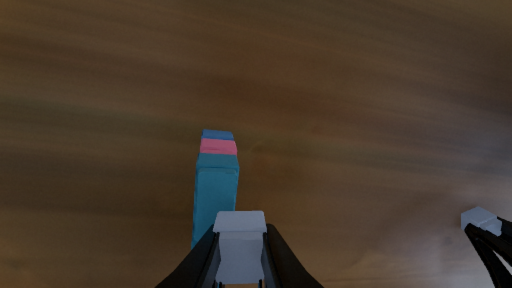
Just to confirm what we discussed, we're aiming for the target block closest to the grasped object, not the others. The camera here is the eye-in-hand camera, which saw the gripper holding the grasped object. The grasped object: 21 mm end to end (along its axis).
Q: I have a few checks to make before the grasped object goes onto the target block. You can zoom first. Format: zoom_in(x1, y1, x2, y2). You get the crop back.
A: zoom_in(140, 118, 310, 288)
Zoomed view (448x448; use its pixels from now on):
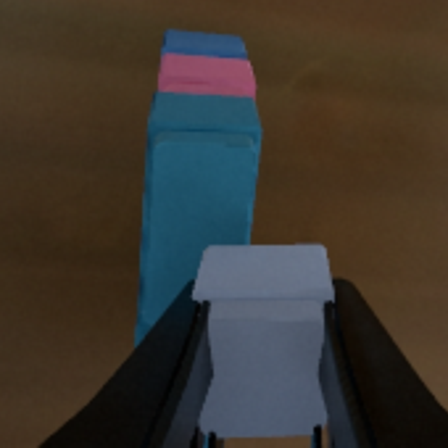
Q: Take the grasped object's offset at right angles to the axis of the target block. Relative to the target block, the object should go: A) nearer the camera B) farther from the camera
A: A
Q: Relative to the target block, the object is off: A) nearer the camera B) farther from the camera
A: B
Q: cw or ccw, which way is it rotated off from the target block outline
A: ccw
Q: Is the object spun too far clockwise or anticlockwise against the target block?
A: anticlockwise
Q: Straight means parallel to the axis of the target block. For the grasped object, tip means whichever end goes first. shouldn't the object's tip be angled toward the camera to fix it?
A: yes
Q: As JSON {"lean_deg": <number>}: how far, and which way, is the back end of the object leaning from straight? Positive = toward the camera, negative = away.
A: {"lean_deg": 11}
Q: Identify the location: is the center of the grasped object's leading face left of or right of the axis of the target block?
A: right
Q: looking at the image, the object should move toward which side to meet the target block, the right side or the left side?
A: the left side
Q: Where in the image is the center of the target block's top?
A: (198, 240)
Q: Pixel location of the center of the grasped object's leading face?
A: (265, 301)
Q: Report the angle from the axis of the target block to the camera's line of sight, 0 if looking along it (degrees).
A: 34
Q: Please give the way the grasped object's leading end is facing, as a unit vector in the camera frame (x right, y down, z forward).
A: [-0.05, -0.13, 0.99]
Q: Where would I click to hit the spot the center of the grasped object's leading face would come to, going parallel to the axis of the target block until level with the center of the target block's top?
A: (259, 263)
